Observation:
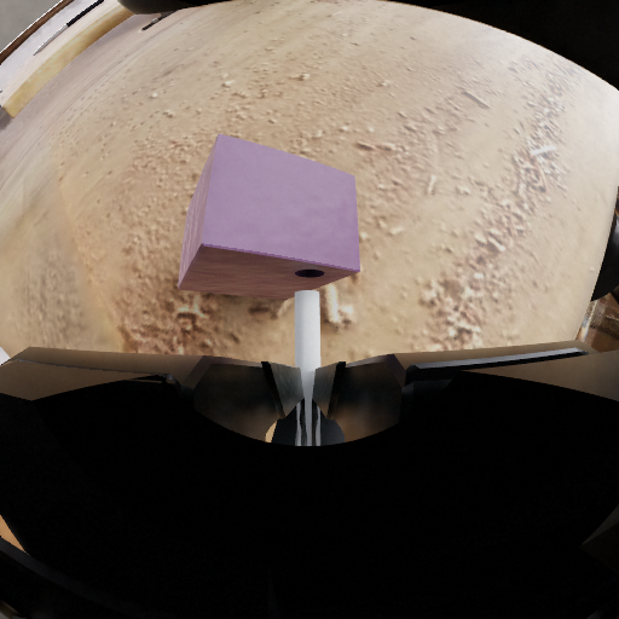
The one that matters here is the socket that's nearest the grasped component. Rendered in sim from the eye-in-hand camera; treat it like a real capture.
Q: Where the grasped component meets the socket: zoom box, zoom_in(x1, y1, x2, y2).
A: zoom_in(210, 210, 370, 370)
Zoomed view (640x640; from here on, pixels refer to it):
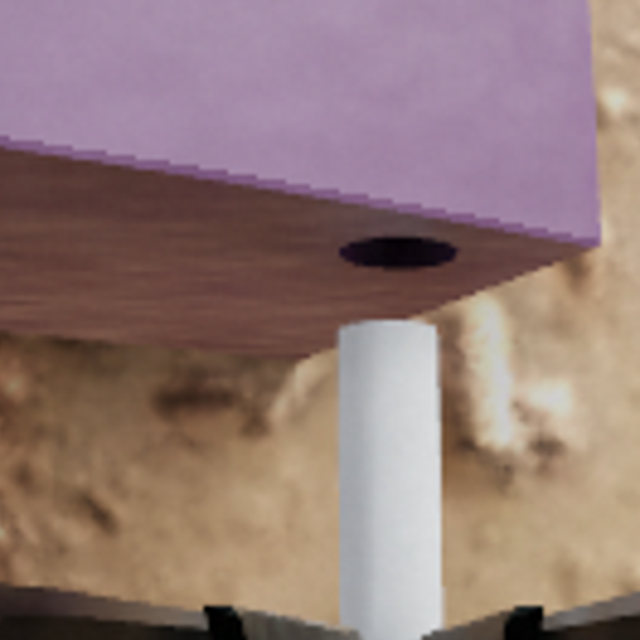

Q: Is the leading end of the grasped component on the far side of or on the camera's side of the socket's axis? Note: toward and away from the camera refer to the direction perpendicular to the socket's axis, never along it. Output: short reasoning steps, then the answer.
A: Leading end at [387, 332], socket at [398, 253]
Gap along the axis ≈ 5.5 mm
Pushed straight in, it lands at [387, 264]
Its miss has a component of 10.6 px away from the camera
Scale that way ≈ 3.44 px/mm
Offset = 10.6 / 3.44 = 3.1 mm
Final answer: far side

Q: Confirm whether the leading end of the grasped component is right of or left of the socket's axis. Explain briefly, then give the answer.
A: Leading end at [387, 332], socket at [398, 253]
Gap along the axis ≈ 5.5 mm
Pushed straight in, it lands at [387, 264]
Its miss has a component of 11.2 px left
Scale that way ≈ 12.74 px/mm
Offset = 11.2 / 12.74 = 0.9 mm
Final answer: left

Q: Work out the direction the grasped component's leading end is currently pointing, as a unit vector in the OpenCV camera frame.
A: [-0.01, -0.98, 0.17]

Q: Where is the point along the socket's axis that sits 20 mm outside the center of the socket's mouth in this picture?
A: [398, 513]

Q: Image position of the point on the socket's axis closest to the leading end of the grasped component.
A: [398, 323]
